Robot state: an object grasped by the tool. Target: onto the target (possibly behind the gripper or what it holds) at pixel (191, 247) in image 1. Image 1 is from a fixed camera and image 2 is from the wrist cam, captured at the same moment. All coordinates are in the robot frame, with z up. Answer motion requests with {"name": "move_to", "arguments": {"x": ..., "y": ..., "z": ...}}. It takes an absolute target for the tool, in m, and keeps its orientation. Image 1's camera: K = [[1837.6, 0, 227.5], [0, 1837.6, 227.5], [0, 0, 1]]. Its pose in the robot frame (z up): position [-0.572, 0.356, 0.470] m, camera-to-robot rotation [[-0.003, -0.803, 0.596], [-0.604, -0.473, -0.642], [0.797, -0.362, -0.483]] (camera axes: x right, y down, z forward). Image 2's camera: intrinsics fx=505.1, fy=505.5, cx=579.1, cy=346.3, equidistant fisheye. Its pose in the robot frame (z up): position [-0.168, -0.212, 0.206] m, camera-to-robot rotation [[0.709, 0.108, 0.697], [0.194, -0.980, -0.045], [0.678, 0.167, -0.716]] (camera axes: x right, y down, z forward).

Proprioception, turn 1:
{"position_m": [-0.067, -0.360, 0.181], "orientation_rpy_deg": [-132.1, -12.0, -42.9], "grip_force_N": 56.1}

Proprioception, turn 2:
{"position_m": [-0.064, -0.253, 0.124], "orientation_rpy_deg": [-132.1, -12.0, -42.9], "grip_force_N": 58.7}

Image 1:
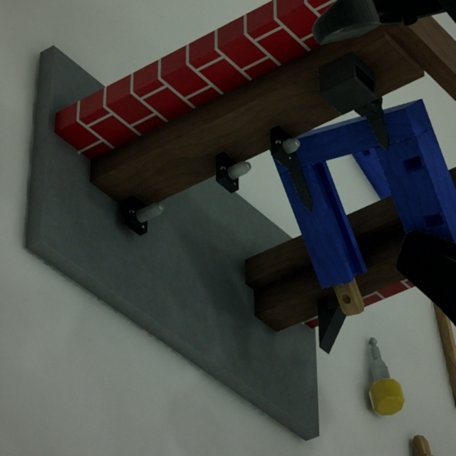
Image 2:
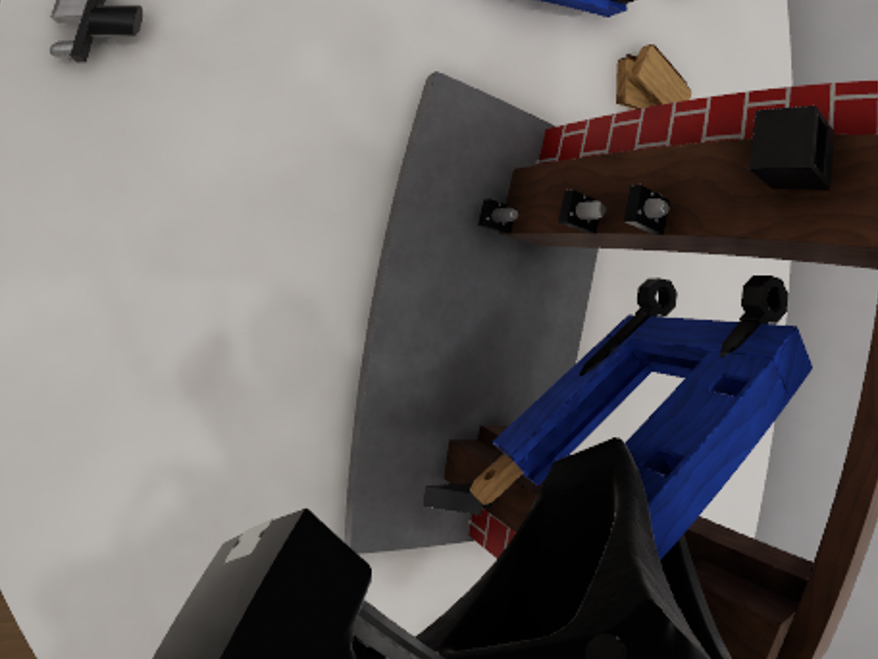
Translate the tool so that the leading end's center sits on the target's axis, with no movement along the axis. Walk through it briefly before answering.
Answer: Now at [-0.064, -0.253, 0.124]
Move by [-0.002, 0.013, 0.000]
x: -0.064 - 0.002 = -0.066
y: -0.253 + 0.013 = -0.240
z: 0.124 + 0.000 = 0.124
Final answer: {"name": "move_to", "arguments": {"x": -0.066, "y": -0.240, "z": 0.124}}
